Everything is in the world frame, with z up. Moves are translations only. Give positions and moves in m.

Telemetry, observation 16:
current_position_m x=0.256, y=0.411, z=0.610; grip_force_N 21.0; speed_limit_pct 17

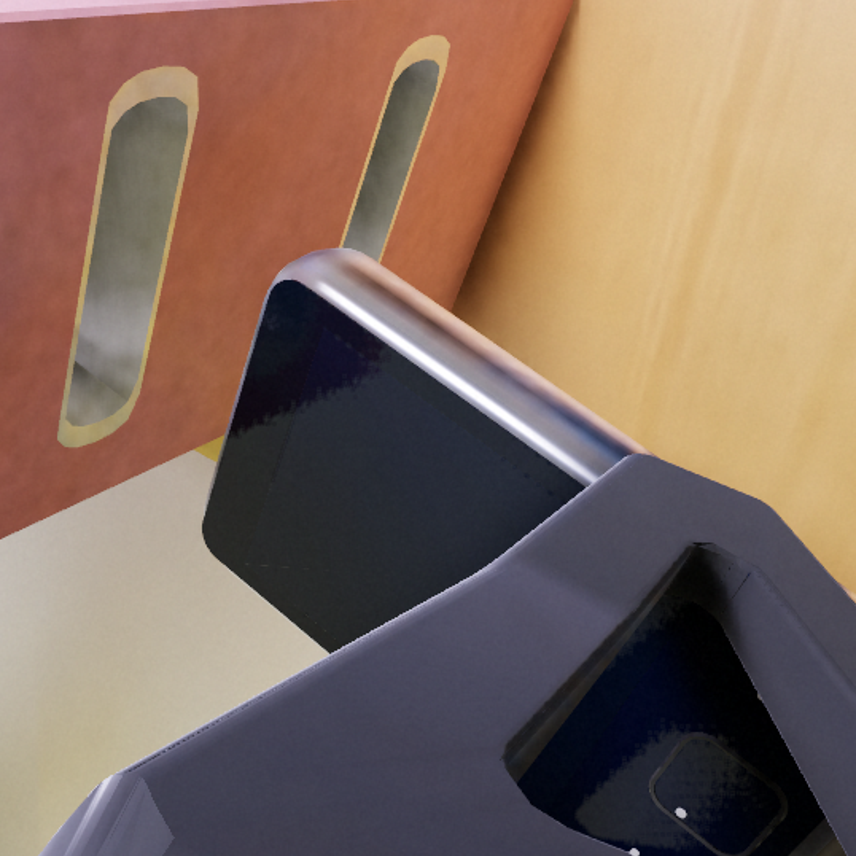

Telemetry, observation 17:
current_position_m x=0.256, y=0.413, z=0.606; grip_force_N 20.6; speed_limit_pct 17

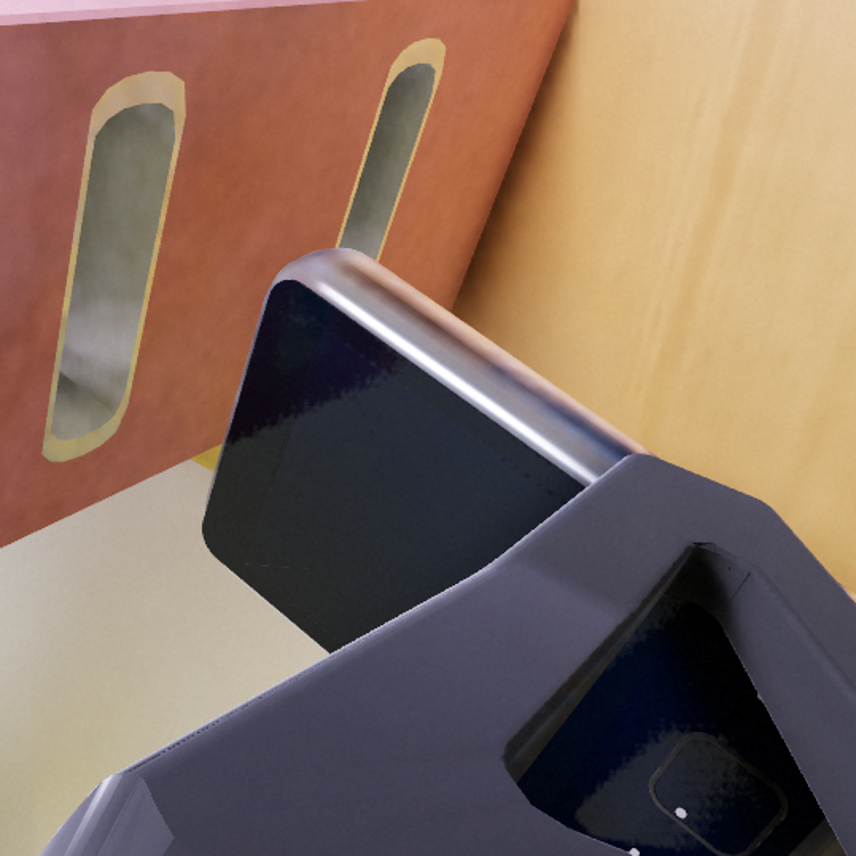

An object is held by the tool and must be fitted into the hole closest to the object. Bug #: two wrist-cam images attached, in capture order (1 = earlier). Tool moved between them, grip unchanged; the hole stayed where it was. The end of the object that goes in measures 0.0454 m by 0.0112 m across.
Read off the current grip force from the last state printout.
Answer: 20.6 N
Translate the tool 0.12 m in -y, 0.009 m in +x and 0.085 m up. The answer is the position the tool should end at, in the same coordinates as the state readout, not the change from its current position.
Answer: x=0.265, y=0.293, z=0.691
